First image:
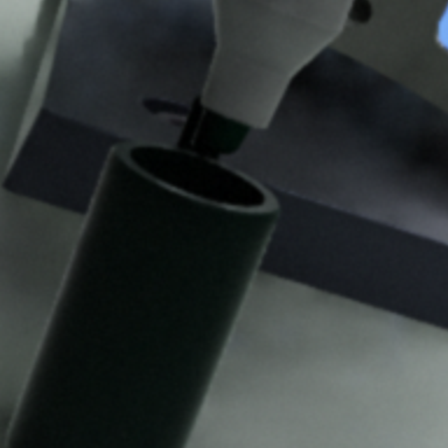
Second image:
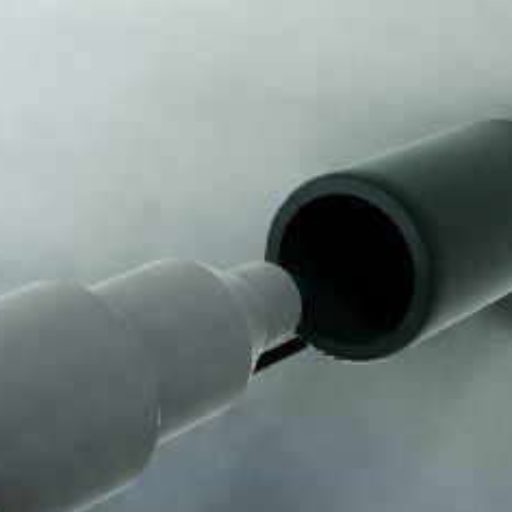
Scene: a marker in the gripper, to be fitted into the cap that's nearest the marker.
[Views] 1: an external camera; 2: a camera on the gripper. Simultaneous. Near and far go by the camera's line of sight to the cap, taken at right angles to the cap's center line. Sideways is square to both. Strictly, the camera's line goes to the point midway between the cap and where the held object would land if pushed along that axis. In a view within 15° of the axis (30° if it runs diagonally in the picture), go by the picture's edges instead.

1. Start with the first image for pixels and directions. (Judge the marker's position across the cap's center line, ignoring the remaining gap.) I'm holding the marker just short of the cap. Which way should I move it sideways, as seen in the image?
Left.
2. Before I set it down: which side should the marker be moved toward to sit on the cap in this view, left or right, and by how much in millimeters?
Left, 1.1 millimeters
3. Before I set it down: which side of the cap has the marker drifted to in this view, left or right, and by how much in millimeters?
Right, 1.1 millimeters
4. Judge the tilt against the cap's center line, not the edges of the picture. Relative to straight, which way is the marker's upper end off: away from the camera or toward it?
Its upper end is off away from the camera.
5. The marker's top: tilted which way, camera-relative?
Away from the camera.
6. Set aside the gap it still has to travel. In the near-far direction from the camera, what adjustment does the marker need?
Move it nearer the camera.
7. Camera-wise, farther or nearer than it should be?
Farther
